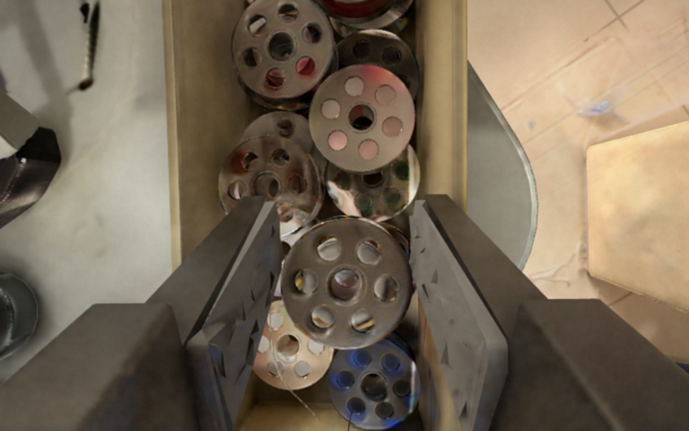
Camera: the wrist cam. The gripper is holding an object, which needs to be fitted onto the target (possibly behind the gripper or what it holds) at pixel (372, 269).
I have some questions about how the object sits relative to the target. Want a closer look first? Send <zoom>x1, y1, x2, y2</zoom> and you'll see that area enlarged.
<zoom>250, 180, 470, 400</zoom>
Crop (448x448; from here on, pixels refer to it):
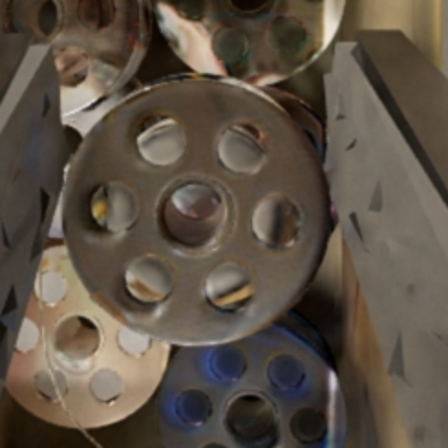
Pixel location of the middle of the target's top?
(249, 183)
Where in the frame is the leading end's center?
(197, 190)
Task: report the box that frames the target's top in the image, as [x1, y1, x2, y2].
[153, 86, 347, 278]
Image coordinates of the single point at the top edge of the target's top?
(249, 86)
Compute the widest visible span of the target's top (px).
195
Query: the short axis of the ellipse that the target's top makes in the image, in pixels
190
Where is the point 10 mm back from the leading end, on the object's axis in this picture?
(196, 212)
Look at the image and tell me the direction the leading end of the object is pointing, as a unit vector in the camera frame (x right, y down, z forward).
[0.02, -0.06, 1.00]
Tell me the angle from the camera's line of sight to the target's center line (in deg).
10
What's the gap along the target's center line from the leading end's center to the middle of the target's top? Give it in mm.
Can't tell exactly from nearly end-on: about 14 to 25 mm. A side view would settle it.
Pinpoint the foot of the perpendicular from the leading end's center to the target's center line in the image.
(248, 212)
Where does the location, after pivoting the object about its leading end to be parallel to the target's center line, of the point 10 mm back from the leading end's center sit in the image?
(189, 208)
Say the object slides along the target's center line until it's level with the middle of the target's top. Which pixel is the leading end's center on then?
(207, 165)
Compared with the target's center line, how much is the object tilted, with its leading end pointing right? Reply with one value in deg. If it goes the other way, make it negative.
-4
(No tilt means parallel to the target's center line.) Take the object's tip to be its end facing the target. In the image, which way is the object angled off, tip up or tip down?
Tip up
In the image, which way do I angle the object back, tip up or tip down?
Tip down
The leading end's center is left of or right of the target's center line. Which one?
left
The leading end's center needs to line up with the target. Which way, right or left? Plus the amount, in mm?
5.7 mm right
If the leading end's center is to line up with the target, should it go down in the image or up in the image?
down
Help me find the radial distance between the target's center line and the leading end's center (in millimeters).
6.1
